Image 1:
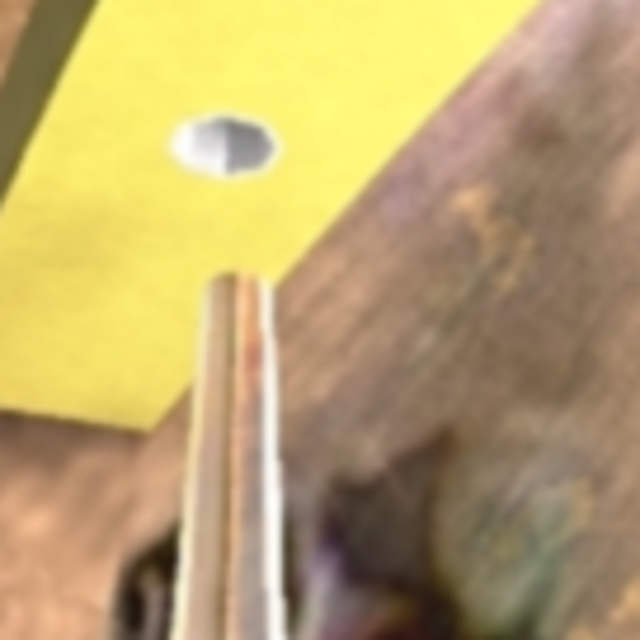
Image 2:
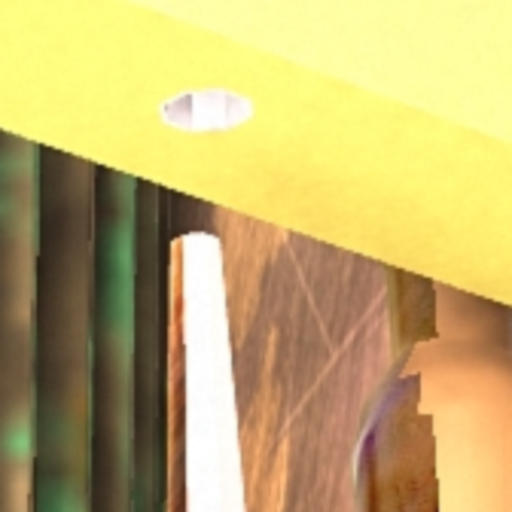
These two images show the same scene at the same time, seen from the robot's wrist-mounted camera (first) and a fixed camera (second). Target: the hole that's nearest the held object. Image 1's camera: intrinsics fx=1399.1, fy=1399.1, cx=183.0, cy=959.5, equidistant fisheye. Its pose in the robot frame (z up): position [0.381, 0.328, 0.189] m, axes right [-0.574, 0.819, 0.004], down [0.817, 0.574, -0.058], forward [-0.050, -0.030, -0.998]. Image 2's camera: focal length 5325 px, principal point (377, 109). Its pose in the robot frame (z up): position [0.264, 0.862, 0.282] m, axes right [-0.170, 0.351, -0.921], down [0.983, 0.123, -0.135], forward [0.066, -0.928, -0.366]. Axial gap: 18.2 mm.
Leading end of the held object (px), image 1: (237, 287)
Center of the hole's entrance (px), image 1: (225, 146)
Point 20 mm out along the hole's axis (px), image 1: (220, 317)
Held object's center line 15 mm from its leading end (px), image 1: (233, 434)
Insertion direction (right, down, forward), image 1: [0.03, -1.00, 0.06]
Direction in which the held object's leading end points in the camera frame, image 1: [0.04, -1.00, 0.05]
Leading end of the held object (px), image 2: (195, 244)
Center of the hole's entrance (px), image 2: (206, 110)
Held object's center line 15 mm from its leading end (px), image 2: (200, 364)
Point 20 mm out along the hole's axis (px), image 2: (212, 266)
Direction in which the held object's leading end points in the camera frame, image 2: [-0.05, -0.89, 0.45]
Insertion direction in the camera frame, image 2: [-0.05, -0.89, 0.45]
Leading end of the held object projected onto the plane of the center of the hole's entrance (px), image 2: (190, 102)
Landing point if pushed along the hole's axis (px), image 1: (241, 132)
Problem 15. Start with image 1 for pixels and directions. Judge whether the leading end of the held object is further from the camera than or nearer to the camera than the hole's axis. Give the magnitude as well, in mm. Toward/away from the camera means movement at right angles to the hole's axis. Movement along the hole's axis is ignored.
Nearer, 3 mm
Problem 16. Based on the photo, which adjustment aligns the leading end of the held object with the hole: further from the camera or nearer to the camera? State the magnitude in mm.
Further, 3 mm
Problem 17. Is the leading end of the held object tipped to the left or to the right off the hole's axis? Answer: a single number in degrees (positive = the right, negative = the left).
0
